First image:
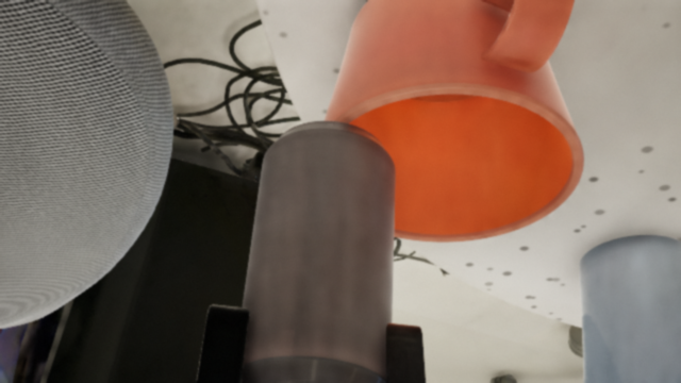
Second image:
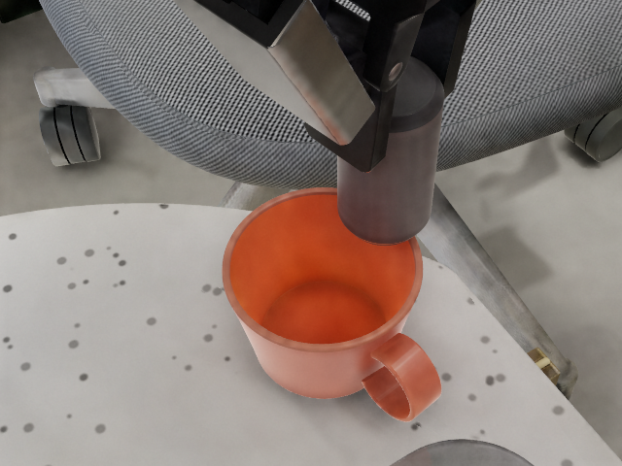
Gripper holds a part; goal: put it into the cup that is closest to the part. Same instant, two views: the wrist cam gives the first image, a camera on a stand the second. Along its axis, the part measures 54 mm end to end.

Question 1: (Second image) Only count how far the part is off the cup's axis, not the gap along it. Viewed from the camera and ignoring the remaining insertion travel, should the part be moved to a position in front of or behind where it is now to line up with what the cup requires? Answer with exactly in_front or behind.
in_front

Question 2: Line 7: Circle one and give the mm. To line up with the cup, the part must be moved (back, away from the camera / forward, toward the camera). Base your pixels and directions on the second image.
Forward, toward the camera, 18.3 mm

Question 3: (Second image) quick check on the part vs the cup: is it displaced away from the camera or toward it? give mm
away from the camera, 18.3 mm

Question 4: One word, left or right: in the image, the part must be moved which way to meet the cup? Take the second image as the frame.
left

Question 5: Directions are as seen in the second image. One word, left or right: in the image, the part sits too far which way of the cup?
right

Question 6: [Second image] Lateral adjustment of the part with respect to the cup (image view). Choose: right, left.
Left
